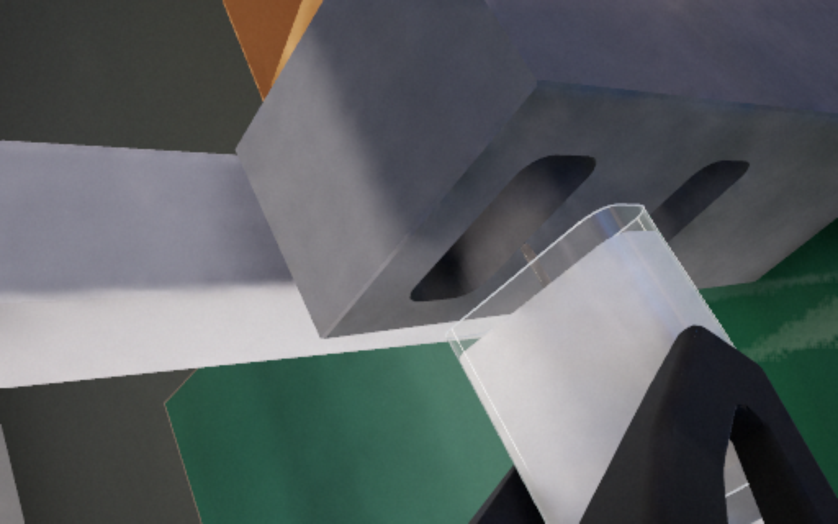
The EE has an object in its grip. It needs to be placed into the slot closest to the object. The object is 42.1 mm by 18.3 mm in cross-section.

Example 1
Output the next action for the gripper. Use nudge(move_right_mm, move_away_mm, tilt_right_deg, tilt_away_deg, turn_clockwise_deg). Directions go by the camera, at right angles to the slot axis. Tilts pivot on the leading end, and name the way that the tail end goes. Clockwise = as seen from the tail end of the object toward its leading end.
nudge(-2.7, 1.3, 0, -4, -7)

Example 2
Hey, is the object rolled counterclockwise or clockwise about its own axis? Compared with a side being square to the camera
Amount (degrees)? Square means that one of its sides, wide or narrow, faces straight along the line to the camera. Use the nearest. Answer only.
counterclockwise, 30°

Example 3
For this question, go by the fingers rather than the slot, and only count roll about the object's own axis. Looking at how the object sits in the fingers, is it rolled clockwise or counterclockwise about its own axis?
clockwise
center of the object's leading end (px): x=524, y=245
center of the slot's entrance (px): x=499, y=233
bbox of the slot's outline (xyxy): [410, 155, 596, 301]
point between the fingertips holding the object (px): x=631, y=414
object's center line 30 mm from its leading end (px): x=610, y=392
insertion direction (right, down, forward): [-0.42, -0.81, 0.41]
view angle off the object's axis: 72°
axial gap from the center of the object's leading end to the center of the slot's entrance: 5.0 mm
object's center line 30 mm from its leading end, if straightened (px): x=608, y=390
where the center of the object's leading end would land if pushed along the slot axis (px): x=511, y=223
